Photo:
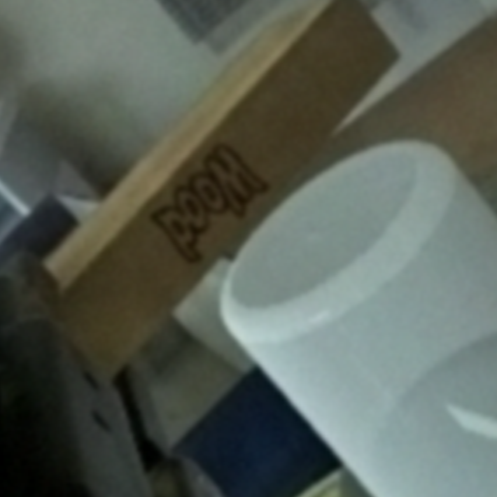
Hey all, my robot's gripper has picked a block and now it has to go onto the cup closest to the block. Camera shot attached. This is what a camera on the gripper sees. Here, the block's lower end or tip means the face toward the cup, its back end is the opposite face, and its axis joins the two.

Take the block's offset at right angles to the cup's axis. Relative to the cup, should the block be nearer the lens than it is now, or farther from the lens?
Farther
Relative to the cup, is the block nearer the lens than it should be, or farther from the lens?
Nearer
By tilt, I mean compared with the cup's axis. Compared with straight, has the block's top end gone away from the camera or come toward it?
Away
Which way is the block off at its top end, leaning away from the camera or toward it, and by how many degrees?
Away from the camera, 4°
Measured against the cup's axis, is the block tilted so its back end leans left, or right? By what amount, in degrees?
0°
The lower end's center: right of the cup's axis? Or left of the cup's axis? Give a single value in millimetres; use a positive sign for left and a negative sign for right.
12.4
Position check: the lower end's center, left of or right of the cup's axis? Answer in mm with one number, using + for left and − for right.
12.4
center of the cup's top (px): [319, 226]
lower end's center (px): [217, 228]
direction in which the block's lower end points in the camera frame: [0.68, 0.68, 0.28]
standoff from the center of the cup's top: 12.3 mm
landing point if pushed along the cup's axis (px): [263, 280]
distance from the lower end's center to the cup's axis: 12.6 mm
